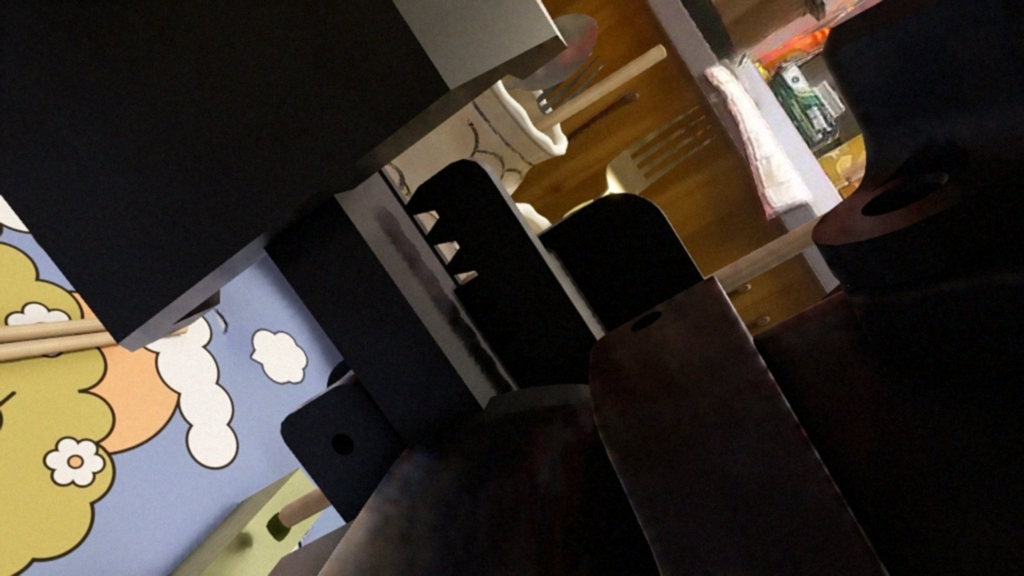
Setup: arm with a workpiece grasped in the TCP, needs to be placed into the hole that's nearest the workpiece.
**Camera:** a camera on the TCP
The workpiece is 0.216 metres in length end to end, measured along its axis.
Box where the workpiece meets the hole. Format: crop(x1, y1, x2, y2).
crop(150, 406, 320, 576)
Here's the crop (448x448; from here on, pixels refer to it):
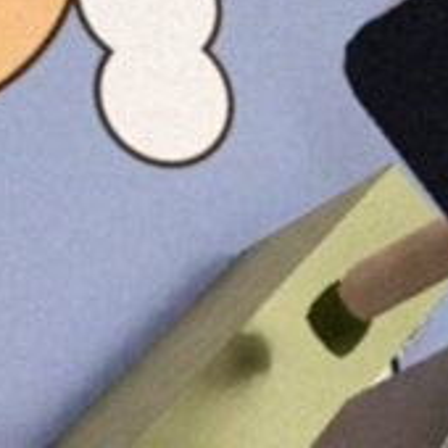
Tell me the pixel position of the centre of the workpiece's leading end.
[359, 293]
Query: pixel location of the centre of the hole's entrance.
[339, 318]
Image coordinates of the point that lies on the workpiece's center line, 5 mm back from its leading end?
[387, 278]
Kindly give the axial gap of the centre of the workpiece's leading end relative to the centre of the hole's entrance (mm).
17.3
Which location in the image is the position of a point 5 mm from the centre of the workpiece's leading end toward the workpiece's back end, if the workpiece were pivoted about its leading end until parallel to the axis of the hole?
[385, 278]
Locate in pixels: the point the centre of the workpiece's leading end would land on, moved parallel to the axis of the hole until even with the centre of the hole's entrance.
[270, 341]
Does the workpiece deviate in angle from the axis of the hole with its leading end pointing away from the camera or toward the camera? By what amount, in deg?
4° toward
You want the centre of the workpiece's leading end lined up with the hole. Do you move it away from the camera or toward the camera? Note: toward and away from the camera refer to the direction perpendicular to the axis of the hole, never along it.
away
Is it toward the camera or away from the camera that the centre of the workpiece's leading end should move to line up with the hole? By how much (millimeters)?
10.6 mm away
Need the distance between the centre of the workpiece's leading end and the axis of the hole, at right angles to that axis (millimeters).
10.7
